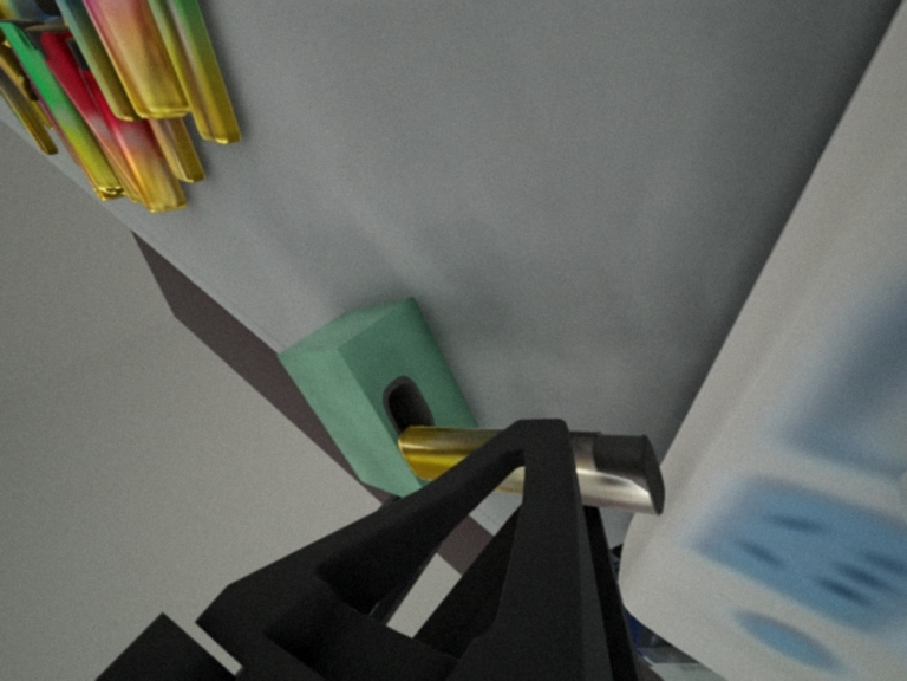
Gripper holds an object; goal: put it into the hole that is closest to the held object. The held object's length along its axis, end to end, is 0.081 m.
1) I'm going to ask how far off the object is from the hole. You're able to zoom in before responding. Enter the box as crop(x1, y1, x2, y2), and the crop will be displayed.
crop(310, 350, 520, 560)
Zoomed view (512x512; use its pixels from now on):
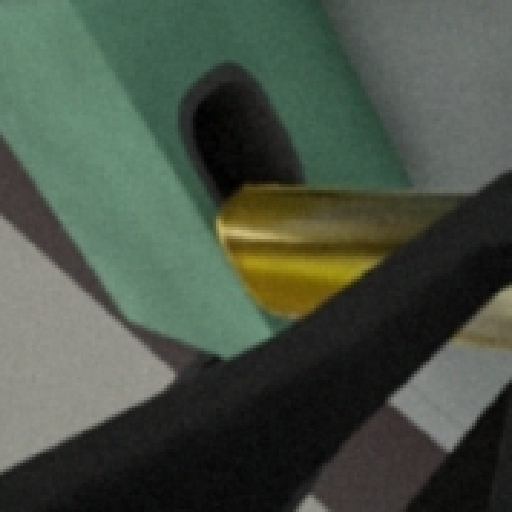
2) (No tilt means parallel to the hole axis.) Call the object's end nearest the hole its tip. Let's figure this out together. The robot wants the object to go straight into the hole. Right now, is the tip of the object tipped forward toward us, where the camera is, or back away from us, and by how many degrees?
Forward toward us, 4 degrees.
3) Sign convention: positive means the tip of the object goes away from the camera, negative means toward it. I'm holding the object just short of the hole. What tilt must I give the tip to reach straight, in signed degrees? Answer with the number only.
4
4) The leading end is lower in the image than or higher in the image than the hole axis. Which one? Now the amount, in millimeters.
13.8 mm lower
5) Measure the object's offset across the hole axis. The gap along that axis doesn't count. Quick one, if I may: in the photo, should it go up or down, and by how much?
Up, 13.8 mm
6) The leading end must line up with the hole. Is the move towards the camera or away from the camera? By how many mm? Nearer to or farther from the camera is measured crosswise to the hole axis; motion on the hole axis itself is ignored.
0.6 mm away
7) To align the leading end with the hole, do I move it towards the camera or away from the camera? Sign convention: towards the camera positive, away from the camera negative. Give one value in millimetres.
-0.6
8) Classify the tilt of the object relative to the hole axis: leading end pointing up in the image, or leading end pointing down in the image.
Down
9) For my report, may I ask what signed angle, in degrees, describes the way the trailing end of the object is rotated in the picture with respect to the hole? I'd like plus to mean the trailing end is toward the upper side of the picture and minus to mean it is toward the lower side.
+5°
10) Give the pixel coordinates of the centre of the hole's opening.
(246, 155)
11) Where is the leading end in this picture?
(252, 250)
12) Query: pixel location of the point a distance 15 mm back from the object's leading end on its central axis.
(326, 256)
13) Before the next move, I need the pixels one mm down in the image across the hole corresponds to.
6.4
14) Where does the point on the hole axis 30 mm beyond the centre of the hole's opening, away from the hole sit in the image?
(381, 172)
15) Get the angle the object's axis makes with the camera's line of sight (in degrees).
43
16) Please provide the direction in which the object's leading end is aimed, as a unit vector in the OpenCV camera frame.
[-0.75, 0.13, 0.64]
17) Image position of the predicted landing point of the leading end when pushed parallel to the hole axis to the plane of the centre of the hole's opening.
(225, 243)
